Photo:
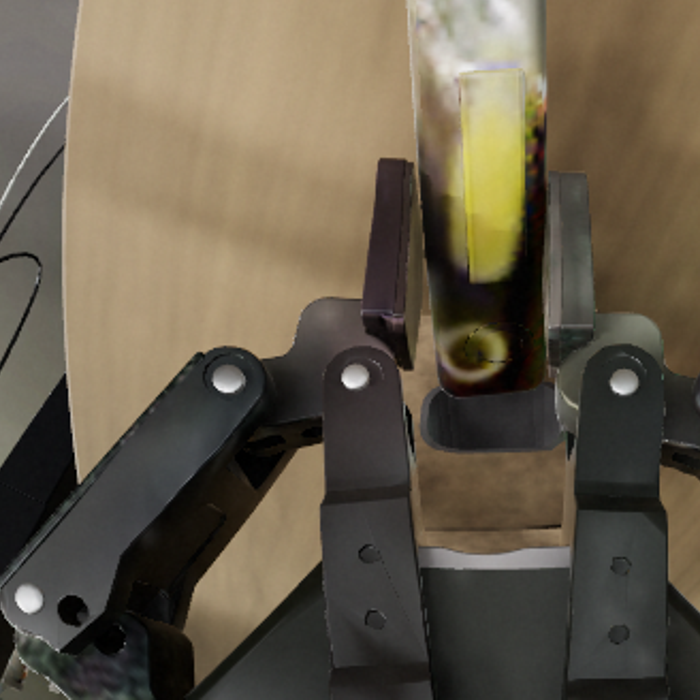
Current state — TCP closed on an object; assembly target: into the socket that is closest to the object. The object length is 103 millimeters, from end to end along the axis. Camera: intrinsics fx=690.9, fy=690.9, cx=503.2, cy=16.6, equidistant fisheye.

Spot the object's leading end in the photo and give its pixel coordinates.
(491, 382)

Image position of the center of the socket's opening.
(495, 415)

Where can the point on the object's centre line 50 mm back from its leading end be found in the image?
(483, 203)

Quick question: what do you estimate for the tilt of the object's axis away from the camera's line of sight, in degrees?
46.2 deg

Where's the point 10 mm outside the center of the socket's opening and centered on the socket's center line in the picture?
(493, 386)

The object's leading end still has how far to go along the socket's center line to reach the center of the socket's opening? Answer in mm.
2.3 mm

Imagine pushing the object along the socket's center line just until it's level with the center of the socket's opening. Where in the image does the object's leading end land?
(492, 388)

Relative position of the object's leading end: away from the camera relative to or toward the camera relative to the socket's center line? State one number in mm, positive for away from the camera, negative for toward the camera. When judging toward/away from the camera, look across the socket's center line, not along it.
+9.2

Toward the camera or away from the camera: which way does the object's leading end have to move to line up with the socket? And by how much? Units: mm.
toward, 9.2 mm

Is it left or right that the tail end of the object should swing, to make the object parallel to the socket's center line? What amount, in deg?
left, 0.7 deg
